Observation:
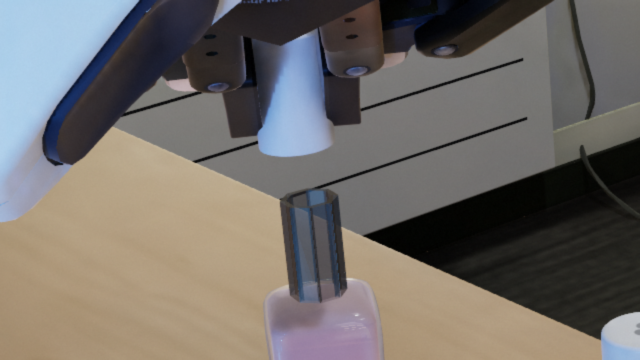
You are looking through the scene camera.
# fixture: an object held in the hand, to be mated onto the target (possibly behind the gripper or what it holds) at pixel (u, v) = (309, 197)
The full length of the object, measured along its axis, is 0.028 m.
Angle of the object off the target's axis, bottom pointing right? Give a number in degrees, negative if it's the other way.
0
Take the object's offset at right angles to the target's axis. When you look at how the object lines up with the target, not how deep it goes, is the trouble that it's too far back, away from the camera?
Yes
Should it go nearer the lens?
Yes
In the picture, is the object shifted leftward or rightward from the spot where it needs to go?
It's shifted leftward.
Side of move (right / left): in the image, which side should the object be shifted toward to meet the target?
Right
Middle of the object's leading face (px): (297, 144)
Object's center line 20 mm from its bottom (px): (287, 61)
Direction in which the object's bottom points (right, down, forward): [0.11, 0.94, 0.32]
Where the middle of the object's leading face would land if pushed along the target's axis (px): (302, 195)
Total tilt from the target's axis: 1°
